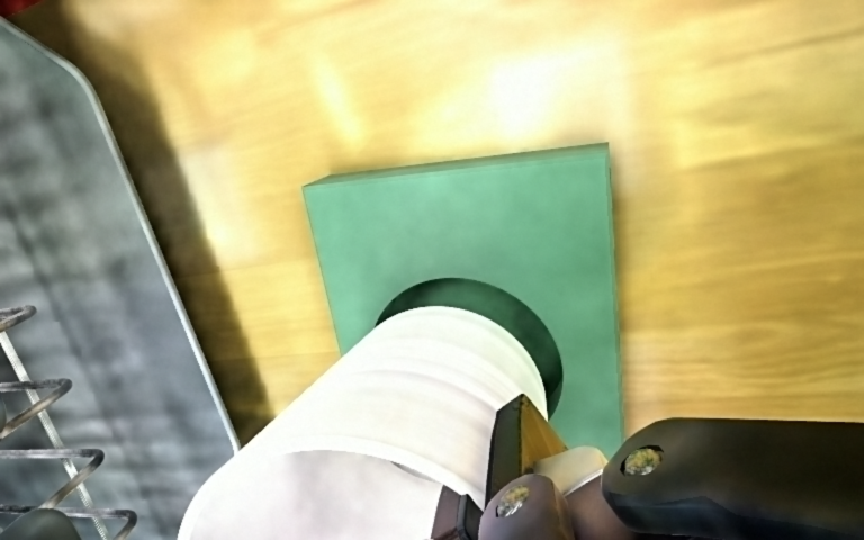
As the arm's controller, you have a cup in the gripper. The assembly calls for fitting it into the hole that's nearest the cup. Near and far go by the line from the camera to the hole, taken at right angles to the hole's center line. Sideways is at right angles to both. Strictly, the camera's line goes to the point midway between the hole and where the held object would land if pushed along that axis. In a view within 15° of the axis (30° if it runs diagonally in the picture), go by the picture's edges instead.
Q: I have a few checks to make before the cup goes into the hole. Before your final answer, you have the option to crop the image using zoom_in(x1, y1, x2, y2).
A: zoom_in(240, 130, 650, 540)
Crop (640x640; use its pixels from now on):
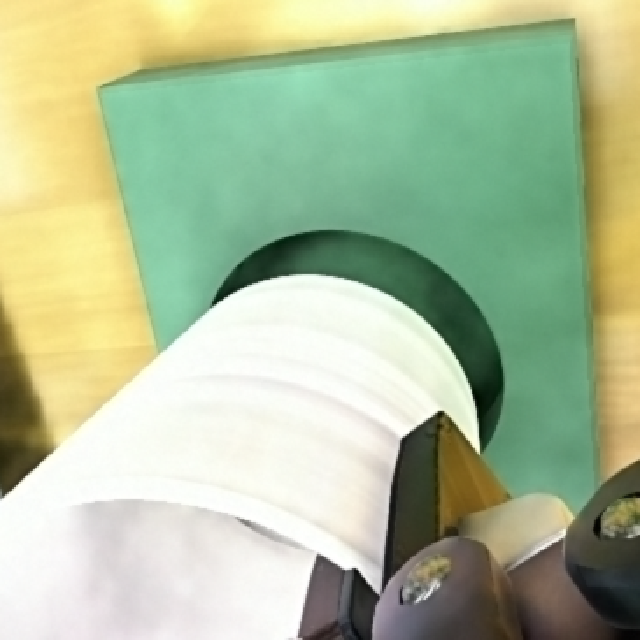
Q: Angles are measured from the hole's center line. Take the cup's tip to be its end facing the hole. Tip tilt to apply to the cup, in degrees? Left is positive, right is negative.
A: -2°
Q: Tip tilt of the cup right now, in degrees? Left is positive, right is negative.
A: +2°
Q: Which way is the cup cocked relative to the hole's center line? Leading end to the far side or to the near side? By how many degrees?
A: 7° to the far side
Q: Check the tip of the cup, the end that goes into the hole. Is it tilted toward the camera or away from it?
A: Away from it
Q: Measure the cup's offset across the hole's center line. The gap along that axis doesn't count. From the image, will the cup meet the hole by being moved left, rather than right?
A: No
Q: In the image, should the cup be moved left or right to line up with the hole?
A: Right
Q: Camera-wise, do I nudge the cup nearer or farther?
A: nearer
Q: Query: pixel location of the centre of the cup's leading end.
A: [318, 420]
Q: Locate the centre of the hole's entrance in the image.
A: [346, 373]
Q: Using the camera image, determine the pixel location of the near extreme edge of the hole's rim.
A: [407, 247]
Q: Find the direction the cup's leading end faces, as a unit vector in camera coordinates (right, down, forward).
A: [0.21, -0.25, 0.95]
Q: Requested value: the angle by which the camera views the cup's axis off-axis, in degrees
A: 30
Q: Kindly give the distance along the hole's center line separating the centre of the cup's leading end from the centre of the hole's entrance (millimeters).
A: 15.7
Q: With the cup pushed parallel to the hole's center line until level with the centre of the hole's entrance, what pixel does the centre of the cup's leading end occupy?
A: [337, 380]
